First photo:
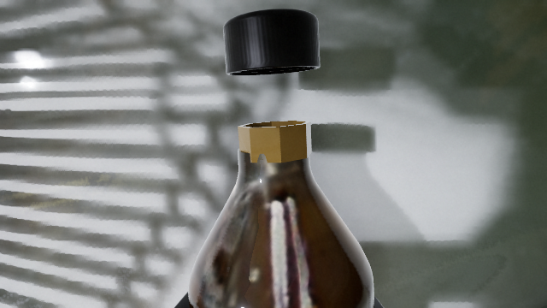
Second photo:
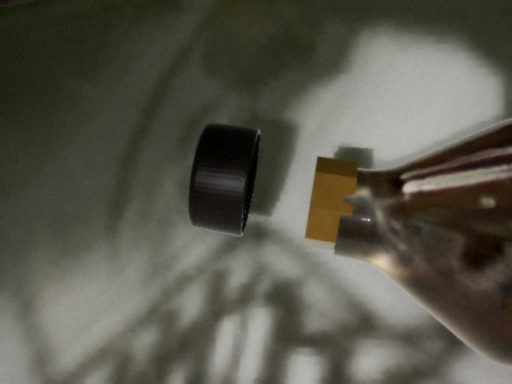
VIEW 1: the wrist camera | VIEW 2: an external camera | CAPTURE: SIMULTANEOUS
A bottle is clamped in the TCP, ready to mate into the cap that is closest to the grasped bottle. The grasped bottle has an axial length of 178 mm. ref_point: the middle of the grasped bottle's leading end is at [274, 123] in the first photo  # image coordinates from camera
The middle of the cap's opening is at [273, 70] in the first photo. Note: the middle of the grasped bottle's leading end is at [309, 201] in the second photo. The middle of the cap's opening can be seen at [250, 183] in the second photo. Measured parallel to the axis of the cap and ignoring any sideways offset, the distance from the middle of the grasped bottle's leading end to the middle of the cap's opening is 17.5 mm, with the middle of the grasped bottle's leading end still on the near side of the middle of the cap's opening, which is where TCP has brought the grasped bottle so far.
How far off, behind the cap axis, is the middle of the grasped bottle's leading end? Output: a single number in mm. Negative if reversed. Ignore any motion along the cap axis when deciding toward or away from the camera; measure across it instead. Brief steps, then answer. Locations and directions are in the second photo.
The second photo: leading end at [309, 201], cap at [250, 183]
The first photo: leading end at [274, 123], cap at [273, 70]
Let g be the gap along the axis, d the offset away from the second photo's camera, and s the offset downward in the second photo
s ≈ 2.3 mm
In the second photo it looks 17.7 mm out along the axis: 1.0 g + 0.09 d = 17.7
In the first photo it looks -0.6 mm across the axis (right is positive): 0.53 d - 0.85 s = -0.6
Solving: g = 17.5 mm, d = 2.6 mm
Answer: 2.6
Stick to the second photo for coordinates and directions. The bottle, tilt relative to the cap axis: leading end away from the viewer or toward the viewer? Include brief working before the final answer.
If it were straight, the bottle would be seen about 91° from end-on
It's seen about 89° from end-on
Its rear end leans 91 - 89 = 2° toward the viewer, so its leading end points away from the viewer
Answer: Away
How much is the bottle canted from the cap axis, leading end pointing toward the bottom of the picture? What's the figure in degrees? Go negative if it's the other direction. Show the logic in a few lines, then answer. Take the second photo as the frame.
Leading end at [309, 201]
50 mm back along its center line: [488, 227]
If it were straight, that would be at [486, 230]
The difference has a component of 2.8 px toward the top of the picture
At about 3.58 px/mm, that's 2.8 / 3.58 = 0.8 mm
Its rear end leans asin(0.8 / 50) = 1° that way, so its leading end points toward the bottom of the picture
Answer: 1
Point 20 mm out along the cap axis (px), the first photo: [276, 131]
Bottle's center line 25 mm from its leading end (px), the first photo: [278, 191]
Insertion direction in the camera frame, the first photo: [-0.06, -0.98, -0.21]
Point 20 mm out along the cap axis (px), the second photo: [319, 194]
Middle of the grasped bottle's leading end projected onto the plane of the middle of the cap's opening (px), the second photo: [249, 191]
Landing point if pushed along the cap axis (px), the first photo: [271, 71]
